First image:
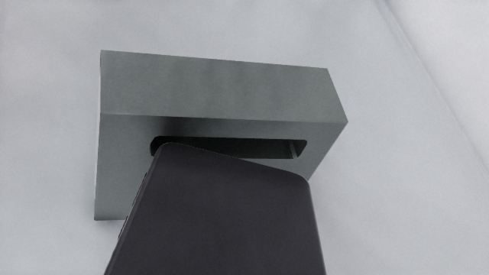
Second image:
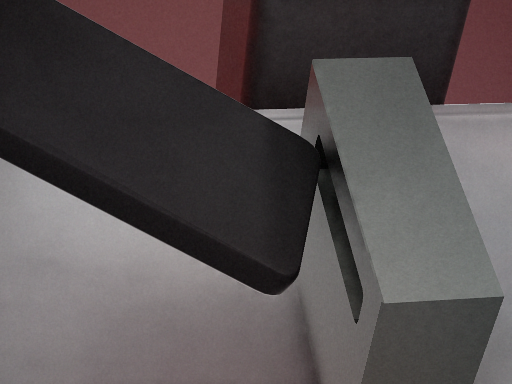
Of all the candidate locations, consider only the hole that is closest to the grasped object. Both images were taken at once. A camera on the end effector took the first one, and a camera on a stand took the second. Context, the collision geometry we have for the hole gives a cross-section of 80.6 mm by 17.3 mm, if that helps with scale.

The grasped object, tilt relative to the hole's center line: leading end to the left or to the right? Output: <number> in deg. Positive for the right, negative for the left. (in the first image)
8
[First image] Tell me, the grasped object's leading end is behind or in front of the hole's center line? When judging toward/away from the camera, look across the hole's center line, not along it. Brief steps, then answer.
The first image: leading end at [233, 165], hole at [230, 148]
The second image: leading end at [305, 223], hole at [336, 223]
Let g be the gap along the axis, d the offset away from the first image's camera, and s the offset to the right in the first image
s ≈ -0.3 mm
In the first image it looks 8.5 mm out along the axis: 0.82 g + 0.57 d = 8.5
In the second image it looks -0.8 mm across the axis (down is positive): 0.9 d + 0.44 s = -0.8
Solving: g = 10.9 mm, d = -0.7 mm
Final answer: In front
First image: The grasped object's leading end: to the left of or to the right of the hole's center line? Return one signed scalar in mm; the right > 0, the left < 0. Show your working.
Leading end at [233, 165], hole at [230, 148]
Gap along the axis ≈ 10.8 mm
Pushed straight in, it lands at [230, 147]
Its miss has a component of 0.5 px to the left
Scale that way ≈ 1.99 px/mm
Offset = 0.5 / 1.99 = 0.3 mm
Final answer: -0.3
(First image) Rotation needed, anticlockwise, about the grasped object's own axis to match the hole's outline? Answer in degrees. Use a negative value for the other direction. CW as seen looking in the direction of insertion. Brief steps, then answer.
Across its leading end, its midline runs from [168, 149] to [296, 181]
Matched to the hole, that would run from [168, 150] to [297, 179]
So it's rolled about 2° clockwise
Final answer: 2
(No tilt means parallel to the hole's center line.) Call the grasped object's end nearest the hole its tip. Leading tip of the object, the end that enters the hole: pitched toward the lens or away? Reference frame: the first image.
Away
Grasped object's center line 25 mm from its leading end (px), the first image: [231, 193]
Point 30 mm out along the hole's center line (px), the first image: [240, 200]
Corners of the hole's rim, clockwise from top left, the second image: [317, 129], [364, 294], [356, 328], [312, 163]
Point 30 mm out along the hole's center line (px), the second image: [252, 227]
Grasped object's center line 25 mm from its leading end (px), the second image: [244, 190]
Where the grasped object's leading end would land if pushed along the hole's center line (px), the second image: [336, 221]
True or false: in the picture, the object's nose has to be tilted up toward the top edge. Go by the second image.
True
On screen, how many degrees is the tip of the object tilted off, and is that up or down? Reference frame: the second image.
30°, down
